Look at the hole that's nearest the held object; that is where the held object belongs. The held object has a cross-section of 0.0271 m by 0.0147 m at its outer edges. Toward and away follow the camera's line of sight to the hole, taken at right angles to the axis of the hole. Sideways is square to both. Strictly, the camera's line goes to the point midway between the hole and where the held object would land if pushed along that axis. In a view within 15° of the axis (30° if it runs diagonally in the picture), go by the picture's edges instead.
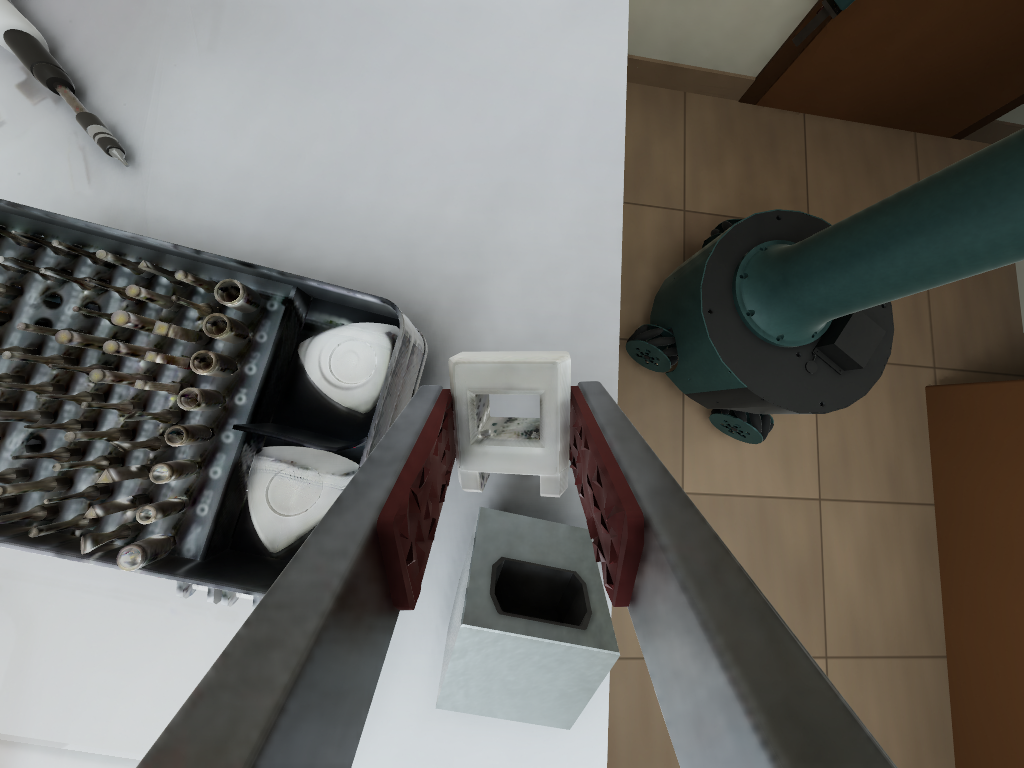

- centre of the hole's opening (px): (540, 590)
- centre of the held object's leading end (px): (513, 485)
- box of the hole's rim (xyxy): [494, 560, 587, 625]
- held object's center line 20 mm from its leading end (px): (511, 410)
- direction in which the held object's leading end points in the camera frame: [0.03, 0.97, 0.25]
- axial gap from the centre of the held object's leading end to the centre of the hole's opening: 37.5 mm
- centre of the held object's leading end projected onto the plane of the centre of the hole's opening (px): (482, 581)
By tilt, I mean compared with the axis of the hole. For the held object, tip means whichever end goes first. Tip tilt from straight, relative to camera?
3° toward the camera.
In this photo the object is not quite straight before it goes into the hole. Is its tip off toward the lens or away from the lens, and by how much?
Toward the lens, 3°
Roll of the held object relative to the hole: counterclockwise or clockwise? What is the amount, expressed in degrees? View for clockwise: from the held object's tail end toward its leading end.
8 degrees clockwise
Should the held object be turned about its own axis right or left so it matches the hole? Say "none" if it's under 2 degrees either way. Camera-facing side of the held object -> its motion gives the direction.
right
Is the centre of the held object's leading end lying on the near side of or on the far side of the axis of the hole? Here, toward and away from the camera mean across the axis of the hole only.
near side
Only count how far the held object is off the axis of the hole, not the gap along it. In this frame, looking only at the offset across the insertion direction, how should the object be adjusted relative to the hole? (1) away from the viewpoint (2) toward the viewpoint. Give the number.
1
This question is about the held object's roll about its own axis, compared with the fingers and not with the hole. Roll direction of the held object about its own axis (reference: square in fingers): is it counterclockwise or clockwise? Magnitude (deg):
9 degrees clockwise
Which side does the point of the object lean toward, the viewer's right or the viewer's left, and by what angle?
The viewer's right, 18°
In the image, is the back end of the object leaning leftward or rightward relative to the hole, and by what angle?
Leftward, 18°
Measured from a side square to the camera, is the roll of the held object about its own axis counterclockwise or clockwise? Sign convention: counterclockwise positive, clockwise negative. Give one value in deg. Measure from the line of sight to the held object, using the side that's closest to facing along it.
-9
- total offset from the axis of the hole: 18.0 mm
